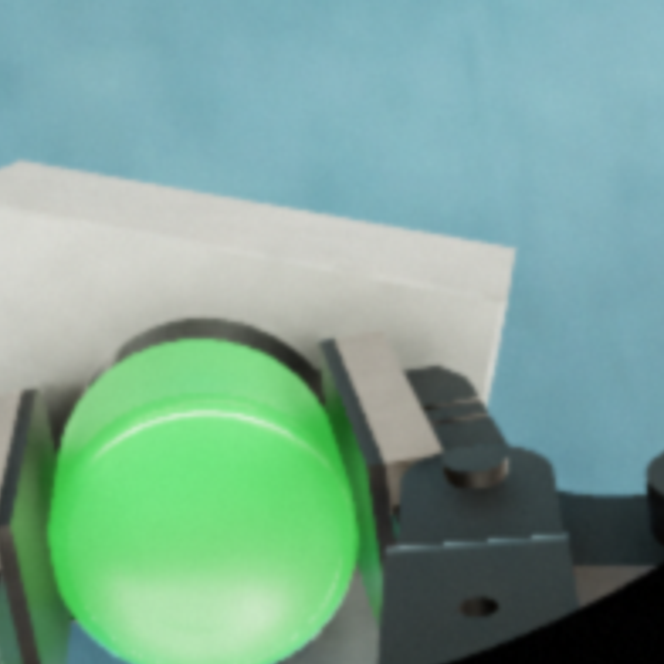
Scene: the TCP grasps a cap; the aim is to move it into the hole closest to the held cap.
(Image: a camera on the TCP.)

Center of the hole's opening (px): (210, 456)
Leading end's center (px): (198, 473)
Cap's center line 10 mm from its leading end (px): (201, 510)
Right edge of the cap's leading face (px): (339, 472)
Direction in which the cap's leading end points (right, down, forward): [0.01, -0.28, 0.96]
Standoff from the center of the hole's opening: 0.007 m
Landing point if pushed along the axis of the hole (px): (210, 455)
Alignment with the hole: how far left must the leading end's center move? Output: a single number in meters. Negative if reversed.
0.000
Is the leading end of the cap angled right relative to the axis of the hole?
No
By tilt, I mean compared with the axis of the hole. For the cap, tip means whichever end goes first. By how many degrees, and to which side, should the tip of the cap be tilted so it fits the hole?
14° to the right
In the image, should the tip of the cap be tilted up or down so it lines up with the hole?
down
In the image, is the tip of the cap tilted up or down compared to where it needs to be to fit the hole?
up
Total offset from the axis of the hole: 0.000 m
